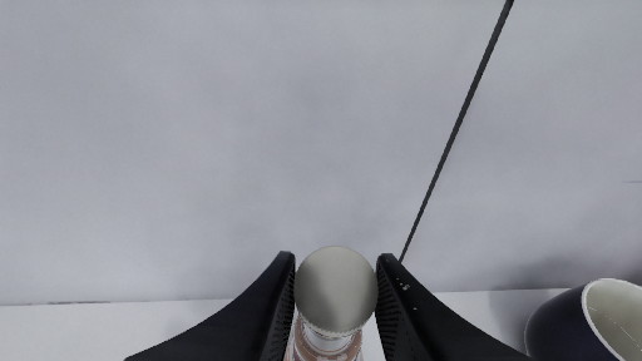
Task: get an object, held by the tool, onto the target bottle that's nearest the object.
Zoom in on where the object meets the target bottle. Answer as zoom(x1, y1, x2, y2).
zoom(240, 181, 420, 361)
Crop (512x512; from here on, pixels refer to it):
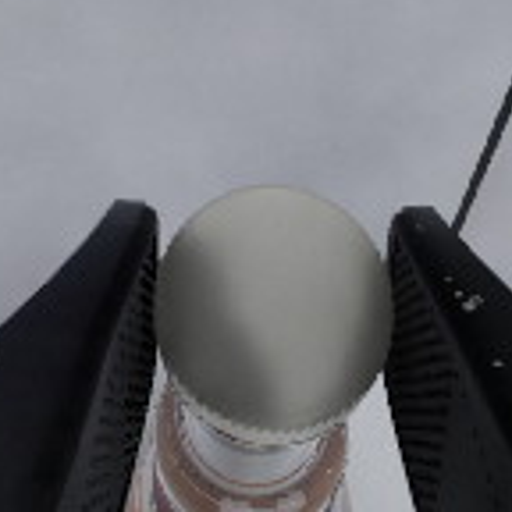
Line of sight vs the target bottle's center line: 22°
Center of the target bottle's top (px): (258, 374)
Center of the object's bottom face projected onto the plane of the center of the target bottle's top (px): (257, 398)
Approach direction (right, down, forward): [-0.04, 0.71, 0.70]
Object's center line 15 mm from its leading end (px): (273, 297)
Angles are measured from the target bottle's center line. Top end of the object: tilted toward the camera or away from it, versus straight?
Toward
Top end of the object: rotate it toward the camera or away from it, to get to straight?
Away
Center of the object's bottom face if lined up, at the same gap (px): (269, 299)
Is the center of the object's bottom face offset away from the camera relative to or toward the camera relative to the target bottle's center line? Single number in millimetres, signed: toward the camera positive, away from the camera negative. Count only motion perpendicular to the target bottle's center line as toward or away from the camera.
3.8
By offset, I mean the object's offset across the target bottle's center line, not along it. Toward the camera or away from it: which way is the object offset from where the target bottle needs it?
Toward
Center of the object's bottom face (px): (269, 324)
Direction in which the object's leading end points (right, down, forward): [0.00, 0.55, 0.84]
